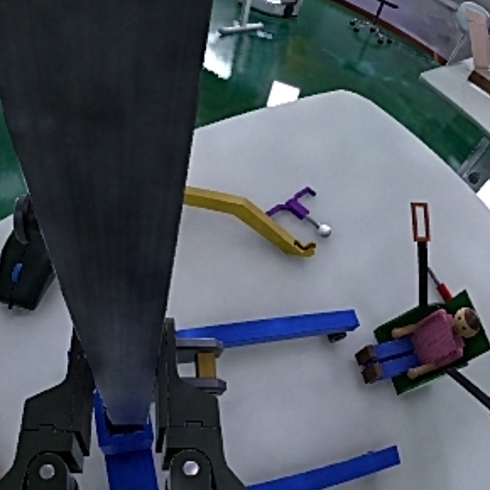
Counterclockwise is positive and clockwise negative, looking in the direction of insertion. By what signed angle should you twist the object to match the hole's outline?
+9.2°

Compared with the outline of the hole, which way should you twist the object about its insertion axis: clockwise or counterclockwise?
Twist it counterclockwise.

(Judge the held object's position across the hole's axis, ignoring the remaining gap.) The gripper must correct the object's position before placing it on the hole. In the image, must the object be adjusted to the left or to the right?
To the left

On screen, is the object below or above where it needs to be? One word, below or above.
above

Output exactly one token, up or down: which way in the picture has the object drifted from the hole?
up
